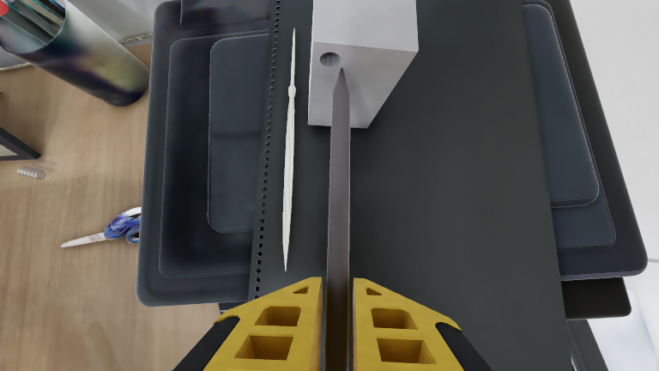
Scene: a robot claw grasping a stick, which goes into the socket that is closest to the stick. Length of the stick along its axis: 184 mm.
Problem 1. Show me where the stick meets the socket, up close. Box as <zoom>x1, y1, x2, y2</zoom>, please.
<zoom>280, 30, 380, 130</zoom>
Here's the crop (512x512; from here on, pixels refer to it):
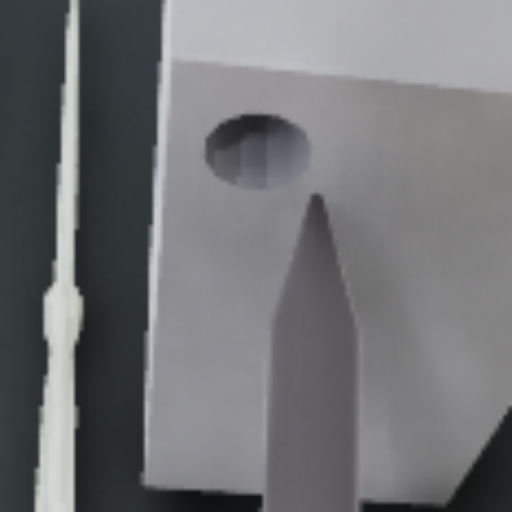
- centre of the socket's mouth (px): (258, 153)
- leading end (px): (316, 193)
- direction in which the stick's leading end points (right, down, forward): [0.03, -0.97, 0.24]
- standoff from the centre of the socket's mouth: 2 mm
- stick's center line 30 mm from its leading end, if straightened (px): (314, 505)
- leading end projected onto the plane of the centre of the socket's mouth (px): (316, 173)

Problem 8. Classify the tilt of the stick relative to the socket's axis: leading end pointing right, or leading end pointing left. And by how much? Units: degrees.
right, 1 deg

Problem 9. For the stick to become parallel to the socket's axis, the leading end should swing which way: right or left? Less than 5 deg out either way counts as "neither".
neither

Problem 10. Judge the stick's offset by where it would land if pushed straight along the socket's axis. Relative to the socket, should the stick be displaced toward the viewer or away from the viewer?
Toward the viewer

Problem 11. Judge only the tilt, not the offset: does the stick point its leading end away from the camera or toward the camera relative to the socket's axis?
away

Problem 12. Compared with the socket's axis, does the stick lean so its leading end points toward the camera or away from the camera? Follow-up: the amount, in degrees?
away, 4 deg

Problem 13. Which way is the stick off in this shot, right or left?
It's off to the right.

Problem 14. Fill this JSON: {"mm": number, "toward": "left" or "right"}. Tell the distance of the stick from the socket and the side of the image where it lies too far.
{"mm": 5, "toward": "right"}
